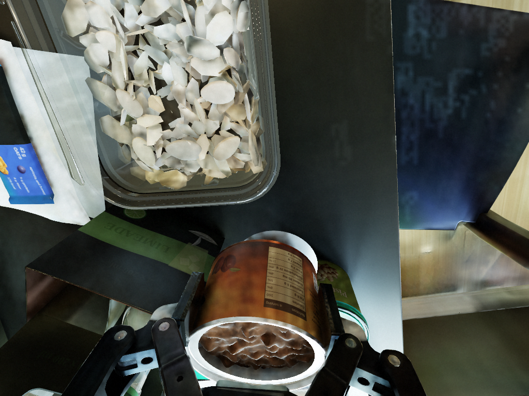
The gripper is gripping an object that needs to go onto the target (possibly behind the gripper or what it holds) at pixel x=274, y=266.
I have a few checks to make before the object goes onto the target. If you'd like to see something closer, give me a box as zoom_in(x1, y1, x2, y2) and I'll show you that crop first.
zoom_in(200, 180, 410, 390)
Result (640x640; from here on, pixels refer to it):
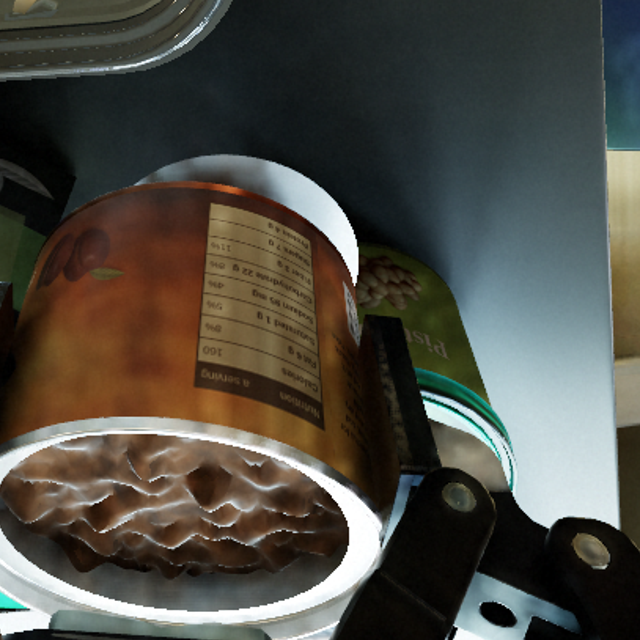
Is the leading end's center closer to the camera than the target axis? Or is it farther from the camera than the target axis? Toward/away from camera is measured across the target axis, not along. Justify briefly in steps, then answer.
Leading end at x=192, y=300, target at x=227, y=264
Gap along the axis ≈ 12.5 mm
Pushed straight on, it lands at x=195, y=268
Its miss has a component of 6.5 px farther from the camera
Scale that way ≈ 2.83 px/mm
Offset = 6.5 / 2.83 = 2.3 mm
Final answer: Farther
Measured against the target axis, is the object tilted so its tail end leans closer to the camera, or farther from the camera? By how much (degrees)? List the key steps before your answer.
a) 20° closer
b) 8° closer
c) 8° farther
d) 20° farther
If it were straight, the object would be seen about 43° from end-on
It's seen about 51° from end-on
Its tail end leans 51 - 43 = 8° farther from the camera, so its leading end points closer to the camera
Final answer: c
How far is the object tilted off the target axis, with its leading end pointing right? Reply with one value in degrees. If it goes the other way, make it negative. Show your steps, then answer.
Leading end at x=192, y=300
50 mm back along its center line: x=173, y=496
If it were straight, that would be at x=175, y=476
The difference has a component of 1.0 px left
At about 4.85 px/mm, that's 1.0 / 4.85 = 0.2 mm
Its tail end leans asin(0.2 / 50) = 0° that way
Final answer: 0
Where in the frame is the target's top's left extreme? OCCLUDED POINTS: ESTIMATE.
x=98, y=254
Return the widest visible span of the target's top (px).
258 px
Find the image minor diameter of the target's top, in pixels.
203 px
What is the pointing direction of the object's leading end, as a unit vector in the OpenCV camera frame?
[0.07, -0.54, 0.84]
